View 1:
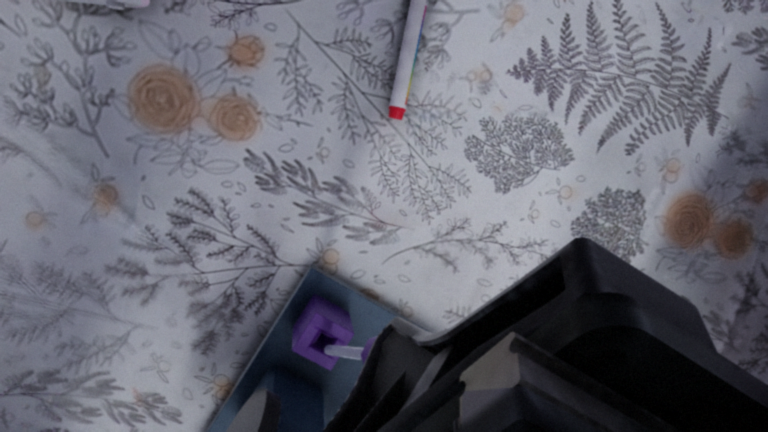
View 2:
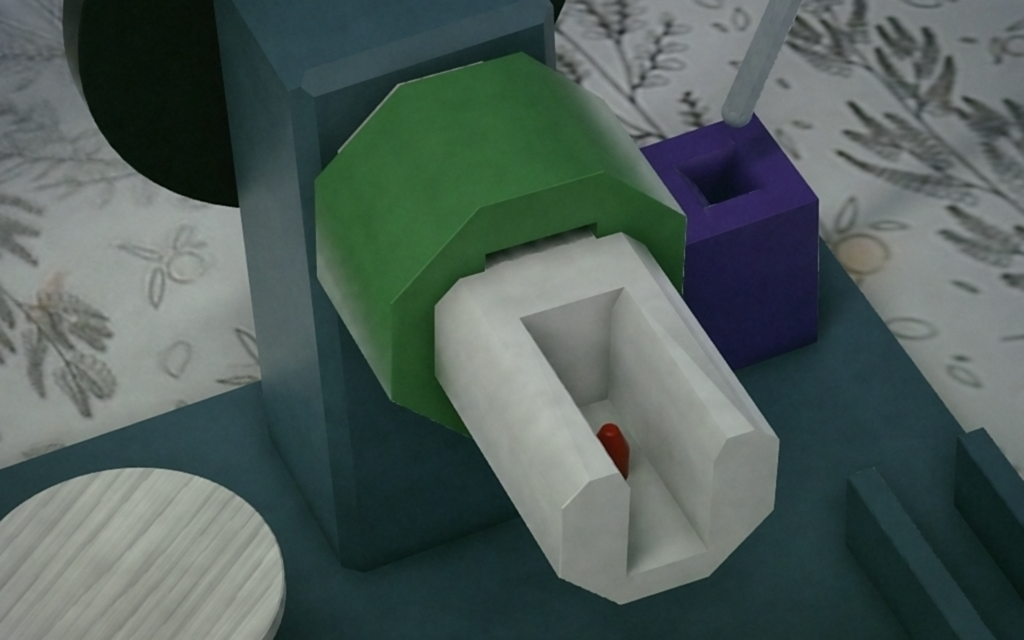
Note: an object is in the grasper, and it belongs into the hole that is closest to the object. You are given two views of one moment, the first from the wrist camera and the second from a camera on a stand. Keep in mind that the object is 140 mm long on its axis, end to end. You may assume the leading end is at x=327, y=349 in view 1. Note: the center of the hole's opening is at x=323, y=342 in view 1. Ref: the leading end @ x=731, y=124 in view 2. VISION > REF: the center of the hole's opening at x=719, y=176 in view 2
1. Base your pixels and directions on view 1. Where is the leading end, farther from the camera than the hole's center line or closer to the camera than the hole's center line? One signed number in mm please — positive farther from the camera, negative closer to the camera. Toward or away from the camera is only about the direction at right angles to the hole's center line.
-0.7

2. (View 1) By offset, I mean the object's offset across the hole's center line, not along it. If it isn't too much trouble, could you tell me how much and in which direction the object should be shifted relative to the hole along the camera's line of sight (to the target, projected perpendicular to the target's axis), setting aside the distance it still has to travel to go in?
0.7 mm away from the camera

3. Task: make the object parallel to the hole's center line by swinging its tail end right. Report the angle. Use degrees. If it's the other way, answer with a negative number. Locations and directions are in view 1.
-14

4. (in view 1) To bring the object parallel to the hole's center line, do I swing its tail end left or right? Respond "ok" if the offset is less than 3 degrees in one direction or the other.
left

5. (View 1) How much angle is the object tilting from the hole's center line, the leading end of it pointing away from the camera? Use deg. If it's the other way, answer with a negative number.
+21

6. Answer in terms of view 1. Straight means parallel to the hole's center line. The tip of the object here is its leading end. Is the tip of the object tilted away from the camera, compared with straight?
Yes

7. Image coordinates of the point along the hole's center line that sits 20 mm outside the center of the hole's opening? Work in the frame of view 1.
x=324, y=357

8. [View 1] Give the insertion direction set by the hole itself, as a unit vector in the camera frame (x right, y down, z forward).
[-0.15, -0.17, 0.97]

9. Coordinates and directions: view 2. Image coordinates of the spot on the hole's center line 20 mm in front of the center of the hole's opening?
x=718, y=89

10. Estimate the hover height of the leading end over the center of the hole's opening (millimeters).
12.3 mm

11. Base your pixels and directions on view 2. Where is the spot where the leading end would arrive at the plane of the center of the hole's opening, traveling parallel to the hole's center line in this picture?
x=731, y=177

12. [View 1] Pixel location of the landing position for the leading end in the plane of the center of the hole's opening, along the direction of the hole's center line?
x=326, y=340

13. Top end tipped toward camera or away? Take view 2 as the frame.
away

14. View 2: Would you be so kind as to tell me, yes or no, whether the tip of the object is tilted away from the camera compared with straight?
No
